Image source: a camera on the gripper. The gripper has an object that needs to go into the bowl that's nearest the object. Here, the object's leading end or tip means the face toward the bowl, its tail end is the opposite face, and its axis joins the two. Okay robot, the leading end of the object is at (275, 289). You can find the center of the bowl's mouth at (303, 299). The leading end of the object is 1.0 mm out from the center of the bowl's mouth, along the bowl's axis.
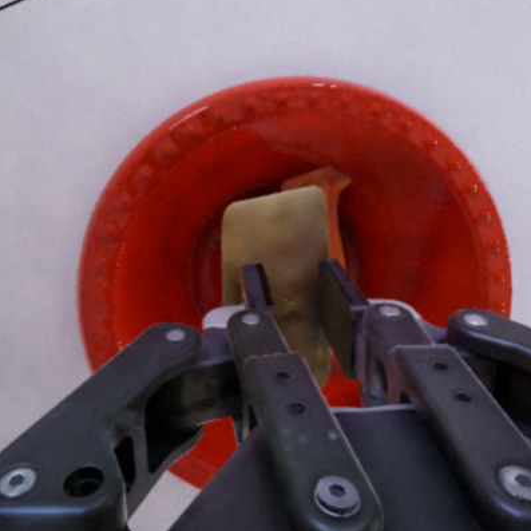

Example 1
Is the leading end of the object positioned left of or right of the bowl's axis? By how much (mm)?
left, 10 mm
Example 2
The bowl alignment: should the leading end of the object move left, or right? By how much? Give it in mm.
right, 10 mm
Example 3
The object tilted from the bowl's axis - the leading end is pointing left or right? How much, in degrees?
left, 0.6 deg
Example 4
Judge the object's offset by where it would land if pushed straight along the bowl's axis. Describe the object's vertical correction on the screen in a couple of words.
Move it down
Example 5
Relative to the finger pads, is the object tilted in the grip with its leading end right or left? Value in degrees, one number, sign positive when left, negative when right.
2.6
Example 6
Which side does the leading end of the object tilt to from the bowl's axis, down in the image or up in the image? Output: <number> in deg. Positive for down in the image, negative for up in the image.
-1.2
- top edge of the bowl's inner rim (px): (305, 112)
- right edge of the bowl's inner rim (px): (482, 296)
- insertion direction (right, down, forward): [-0.07, -0.07, 1.00]
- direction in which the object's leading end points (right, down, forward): [-0.08, -0.09, 0.99]
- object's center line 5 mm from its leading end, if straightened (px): (278, 293)
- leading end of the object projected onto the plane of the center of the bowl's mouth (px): (274, 288)
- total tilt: 1.4 deg
